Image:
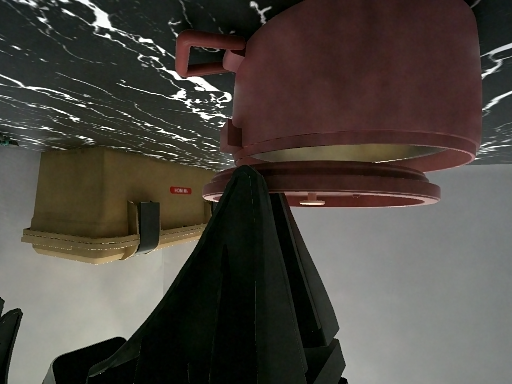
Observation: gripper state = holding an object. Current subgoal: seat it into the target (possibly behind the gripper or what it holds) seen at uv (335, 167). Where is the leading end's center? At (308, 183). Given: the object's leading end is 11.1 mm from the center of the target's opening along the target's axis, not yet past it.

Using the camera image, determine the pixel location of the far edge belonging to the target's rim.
(331, 177)
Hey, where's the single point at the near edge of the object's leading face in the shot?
(300, 160)
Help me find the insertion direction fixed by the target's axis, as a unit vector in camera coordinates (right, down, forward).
[0.03, -1.00, 0.03]
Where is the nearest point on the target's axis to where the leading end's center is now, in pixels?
(335, 183)
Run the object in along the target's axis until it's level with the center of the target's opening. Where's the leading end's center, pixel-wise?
(308, 167)
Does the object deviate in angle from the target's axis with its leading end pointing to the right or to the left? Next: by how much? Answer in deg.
Left, 1 deg
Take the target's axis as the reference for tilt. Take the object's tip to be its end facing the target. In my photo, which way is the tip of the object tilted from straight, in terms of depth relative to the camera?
Away from the camera
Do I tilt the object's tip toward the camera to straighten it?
Yes.
